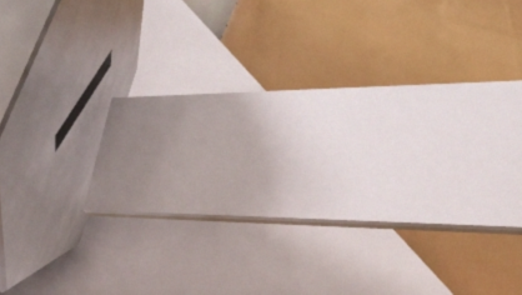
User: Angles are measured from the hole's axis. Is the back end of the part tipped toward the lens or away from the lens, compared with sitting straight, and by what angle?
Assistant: Toward the lens, 13°
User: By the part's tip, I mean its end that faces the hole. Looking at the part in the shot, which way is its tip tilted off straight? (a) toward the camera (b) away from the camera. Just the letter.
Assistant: b
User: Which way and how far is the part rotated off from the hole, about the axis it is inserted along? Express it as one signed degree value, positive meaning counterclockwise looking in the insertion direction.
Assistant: +15°
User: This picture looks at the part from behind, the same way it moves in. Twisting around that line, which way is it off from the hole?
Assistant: Counterclockwise.
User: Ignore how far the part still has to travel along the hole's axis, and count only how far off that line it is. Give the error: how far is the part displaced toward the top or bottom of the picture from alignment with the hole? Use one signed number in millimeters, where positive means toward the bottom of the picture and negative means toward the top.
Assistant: +8.9 mm
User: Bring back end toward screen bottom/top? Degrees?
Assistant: Toward screen bottom, 18°
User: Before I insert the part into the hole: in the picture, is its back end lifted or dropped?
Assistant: Lifted
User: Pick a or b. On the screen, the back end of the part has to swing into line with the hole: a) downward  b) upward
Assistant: a
